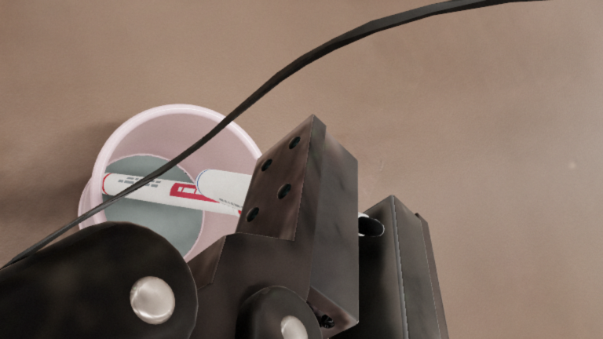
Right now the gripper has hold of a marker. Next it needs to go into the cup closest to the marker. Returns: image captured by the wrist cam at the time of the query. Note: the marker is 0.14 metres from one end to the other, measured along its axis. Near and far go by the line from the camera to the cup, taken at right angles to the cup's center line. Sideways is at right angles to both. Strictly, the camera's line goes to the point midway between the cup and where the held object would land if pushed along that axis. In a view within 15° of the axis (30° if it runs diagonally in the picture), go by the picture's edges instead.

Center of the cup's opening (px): (192, 191)
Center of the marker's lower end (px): (206, 182)
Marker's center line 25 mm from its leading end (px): (221, 186)
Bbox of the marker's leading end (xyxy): [194, 170, 217, 193]
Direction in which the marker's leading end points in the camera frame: [-0.45, -0.05, 0.89]
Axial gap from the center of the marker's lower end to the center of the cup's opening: 1.4 mm
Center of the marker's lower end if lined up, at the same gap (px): (193, 191)
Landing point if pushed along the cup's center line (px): (205, 182)
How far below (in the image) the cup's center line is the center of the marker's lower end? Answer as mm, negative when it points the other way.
-1.2
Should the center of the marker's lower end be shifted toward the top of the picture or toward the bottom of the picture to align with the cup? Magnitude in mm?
Down, 1.2 mm
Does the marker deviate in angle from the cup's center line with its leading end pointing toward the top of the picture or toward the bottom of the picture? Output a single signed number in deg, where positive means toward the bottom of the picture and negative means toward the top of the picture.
-10
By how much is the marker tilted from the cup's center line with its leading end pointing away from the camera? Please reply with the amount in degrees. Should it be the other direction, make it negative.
10
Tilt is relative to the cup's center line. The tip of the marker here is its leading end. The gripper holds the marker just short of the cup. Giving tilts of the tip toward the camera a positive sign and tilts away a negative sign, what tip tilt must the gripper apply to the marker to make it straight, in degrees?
+10°
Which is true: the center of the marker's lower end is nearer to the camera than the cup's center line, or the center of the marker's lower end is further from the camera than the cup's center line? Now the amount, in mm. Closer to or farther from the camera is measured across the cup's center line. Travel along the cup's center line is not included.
Further, 8.2 mm
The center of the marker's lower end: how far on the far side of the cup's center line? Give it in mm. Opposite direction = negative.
8.2
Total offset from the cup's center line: 8.2 mm
